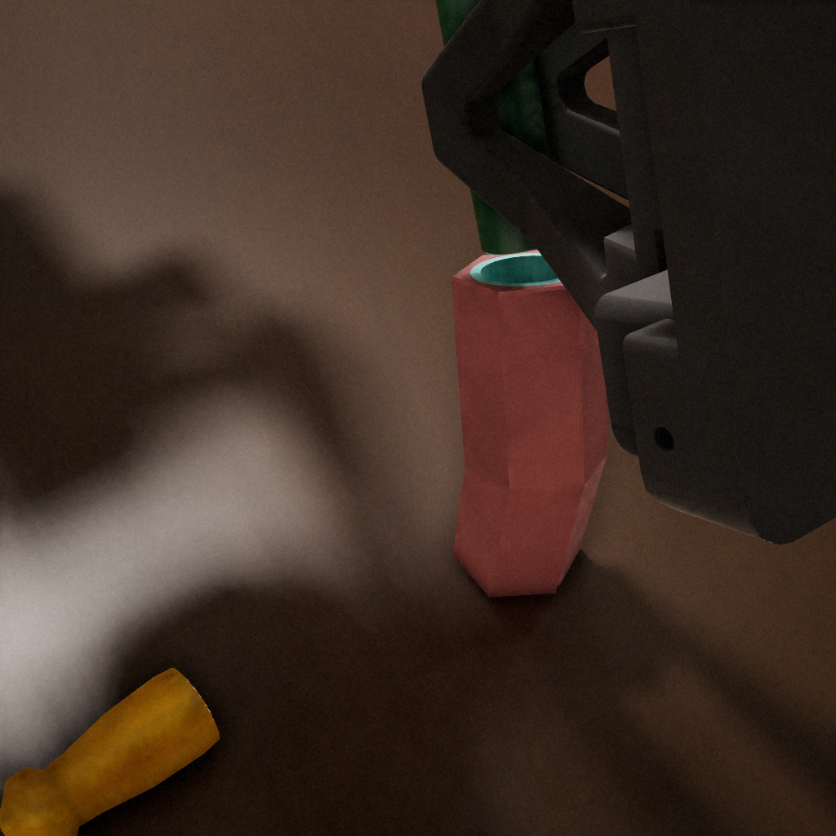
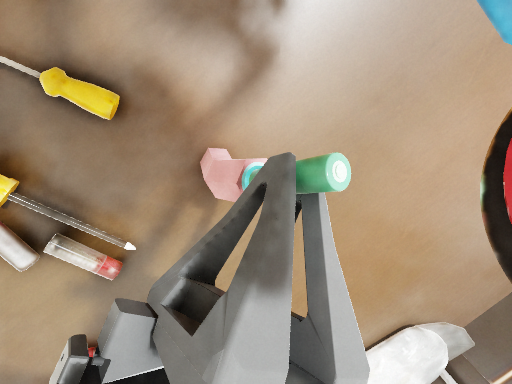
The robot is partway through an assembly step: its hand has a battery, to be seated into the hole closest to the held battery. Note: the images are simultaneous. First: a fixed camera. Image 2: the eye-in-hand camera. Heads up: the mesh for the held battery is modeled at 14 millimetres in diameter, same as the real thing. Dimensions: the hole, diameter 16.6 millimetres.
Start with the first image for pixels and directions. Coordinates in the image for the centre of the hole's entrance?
(527, 268)
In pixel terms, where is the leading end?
(522, 244)
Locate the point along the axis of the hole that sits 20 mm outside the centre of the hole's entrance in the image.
(522, 154)
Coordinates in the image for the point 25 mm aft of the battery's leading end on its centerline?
(496, 97)
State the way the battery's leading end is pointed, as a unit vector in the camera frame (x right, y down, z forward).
[0.20, 0.92, 0.33]
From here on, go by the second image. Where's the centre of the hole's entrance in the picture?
(257, 181)
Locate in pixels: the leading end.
(259, 182)
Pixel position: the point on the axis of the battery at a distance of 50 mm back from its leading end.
(341, 171)
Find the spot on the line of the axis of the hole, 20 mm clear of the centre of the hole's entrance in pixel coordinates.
(282, 183)
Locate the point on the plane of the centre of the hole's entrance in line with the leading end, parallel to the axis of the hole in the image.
(253, 182)
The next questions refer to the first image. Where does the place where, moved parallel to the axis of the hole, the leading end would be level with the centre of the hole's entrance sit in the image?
(523, 273)
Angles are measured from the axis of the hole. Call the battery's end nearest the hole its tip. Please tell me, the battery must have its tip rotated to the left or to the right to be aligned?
To the left.
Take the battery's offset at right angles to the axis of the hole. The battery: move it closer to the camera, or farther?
Farther
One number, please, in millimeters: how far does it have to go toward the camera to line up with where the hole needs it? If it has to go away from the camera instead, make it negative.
-2.5 mm
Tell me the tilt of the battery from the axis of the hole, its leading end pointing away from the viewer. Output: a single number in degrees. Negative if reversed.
-3
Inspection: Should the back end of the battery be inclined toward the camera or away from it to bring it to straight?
The back end should be inclined 3° toward the camera.
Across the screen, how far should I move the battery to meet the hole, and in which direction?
0.7 mm to the right
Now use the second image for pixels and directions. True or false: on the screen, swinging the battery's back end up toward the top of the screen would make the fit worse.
True
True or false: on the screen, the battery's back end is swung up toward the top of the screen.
True
